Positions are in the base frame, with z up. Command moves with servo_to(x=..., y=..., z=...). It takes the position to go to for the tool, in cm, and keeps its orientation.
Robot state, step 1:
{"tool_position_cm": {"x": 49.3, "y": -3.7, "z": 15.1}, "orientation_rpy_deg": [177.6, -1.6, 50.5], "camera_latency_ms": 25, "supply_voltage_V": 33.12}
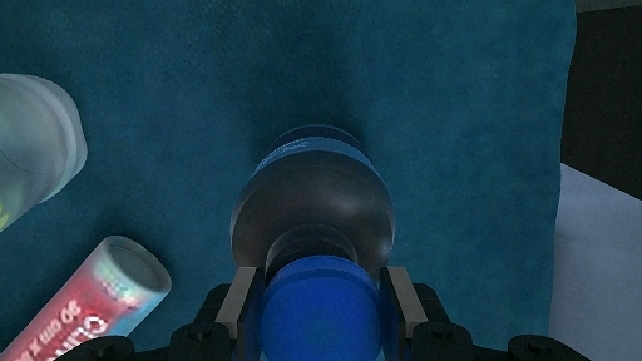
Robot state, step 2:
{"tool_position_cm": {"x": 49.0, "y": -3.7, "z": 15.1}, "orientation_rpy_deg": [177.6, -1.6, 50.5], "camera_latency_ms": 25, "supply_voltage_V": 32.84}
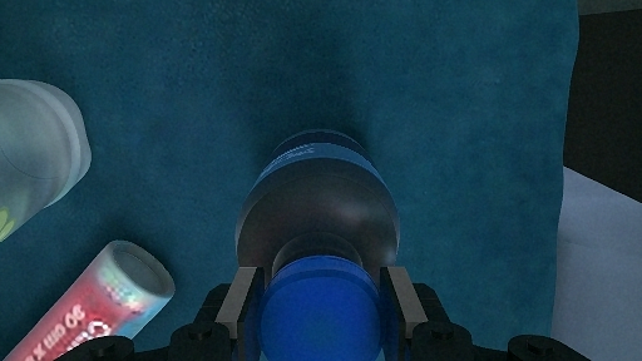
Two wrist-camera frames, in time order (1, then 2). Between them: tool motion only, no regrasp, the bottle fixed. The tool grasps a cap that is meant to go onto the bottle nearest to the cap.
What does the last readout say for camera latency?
25 ms
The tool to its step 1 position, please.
servo_to(x=49.3, y=-3.7, z=15.1)
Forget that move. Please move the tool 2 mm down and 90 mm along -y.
servo_to(x=49.0, y=-12.7, z=14.9)
